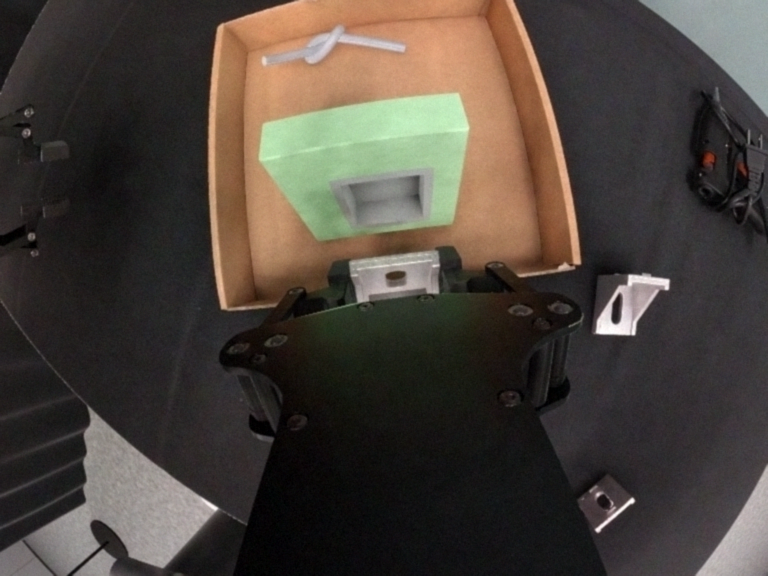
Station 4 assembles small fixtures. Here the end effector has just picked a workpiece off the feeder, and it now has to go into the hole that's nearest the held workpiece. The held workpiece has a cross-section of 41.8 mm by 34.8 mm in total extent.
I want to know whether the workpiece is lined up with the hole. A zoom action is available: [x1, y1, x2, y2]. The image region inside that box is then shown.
[280, 150, 460, 330]
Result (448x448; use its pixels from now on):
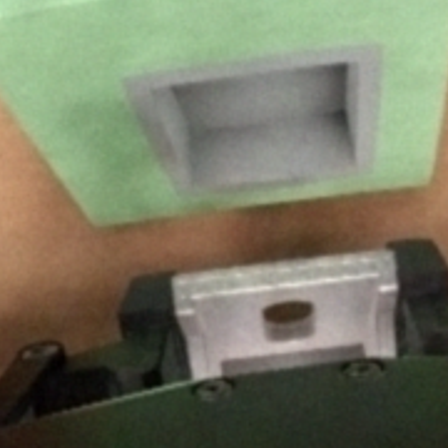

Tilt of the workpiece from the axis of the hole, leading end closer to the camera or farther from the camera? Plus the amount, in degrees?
2.3° farther

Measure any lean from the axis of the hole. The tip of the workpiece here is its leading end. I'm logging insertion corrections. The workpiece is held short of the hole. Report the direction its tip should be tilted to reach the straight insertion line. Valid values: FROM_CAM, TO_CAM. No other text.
TO_CAM

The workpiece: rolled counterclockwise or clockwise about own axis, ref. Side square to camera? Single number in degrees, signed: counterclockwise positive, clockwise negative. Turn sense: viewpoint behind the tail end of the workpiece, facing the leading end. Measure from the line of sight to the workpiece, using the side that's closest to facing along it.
-0.3

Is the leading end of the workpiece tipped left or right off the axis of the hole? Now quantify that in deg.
0.9° left

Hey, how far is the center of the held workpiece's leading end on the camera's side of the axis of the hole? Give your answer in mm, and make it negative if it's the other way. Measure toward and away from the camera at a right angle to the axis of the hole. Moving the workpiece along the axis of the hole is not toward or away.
-0.4

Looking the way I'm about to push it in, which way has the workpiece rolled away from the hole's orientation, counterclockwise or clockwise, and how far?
Clockwise, 2.4°.

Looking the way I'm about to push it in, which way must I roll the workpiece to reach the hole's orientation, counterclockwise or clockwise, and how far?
Counterclockwise, 2.4°.
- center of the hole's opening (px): (264, 132)
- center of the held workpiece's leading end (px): (285, 295)
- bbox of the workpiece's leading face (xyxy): [257, 256, 308, 327]
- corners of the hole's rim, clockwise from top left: (148, 88), (358, 60), (358, 169), (191, 190)
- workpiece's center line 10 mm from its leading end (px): (292, 349)
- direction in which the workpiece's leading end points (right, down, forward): [-0.11, -0.95, 0.30]
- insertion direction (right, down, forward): [-0.09, -0.96, 0.26]
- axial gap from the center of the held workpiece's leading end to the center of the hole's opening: 32.9 mm
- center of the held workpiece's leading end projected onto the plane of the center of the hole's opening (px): (267, 133)
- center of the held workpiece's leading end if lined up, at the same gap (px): (282, 295)
